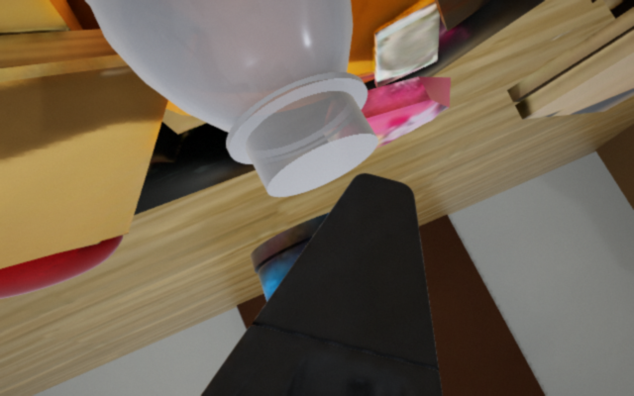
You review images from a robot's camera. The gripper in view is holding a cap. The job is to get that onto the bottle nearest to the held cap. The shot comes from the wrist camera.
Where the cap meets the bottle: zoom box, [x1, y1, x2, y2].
[130, 0, 430, 300]
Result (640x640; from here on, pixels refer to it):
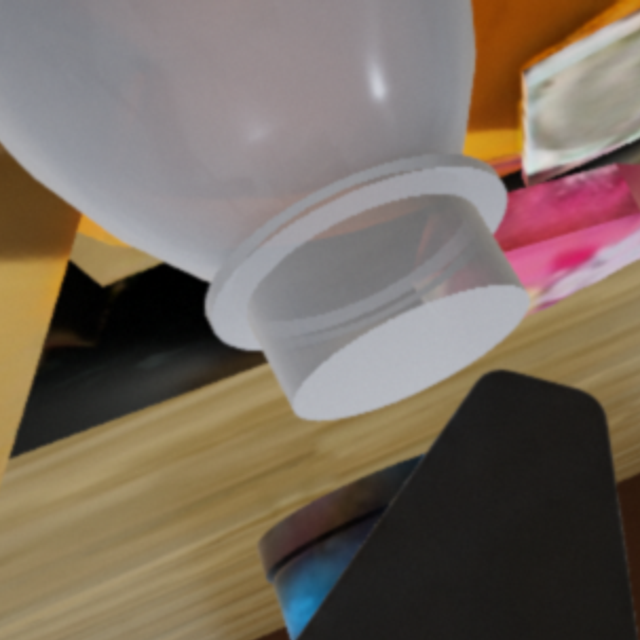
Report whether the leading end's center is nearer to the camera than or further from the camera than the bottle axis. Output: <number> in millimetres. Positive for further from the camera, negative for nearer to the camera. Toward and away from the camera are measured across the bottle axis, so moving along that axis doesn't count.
1
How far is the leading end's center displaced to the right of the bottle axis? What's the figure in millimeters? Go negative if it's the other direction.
-6
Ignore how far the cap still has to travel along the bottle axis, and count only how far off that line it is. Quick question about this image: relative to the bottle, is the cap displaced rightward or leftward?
It's displaced leftward.
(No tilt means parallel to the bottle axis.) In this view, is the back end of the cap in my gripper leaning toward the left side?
Yes
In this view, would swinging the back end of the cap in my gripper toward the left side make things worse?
Yes
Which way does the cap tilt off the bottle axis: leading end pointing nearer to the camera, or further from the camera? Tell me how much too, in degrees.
further, 1°
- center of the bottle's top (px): (412, 357)
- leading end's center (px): (412, 497)
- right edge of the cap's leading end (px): (566, 438)
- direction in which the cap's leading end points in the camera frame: [-0.33, -0.90, 0.27]
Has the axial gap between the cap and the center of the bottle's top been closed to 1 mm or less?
no
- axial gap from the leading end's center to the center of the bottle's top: 12 mm
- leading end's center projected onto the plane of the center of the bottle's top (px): (360, 386)
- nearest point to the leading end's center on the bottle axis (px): (466, 468)
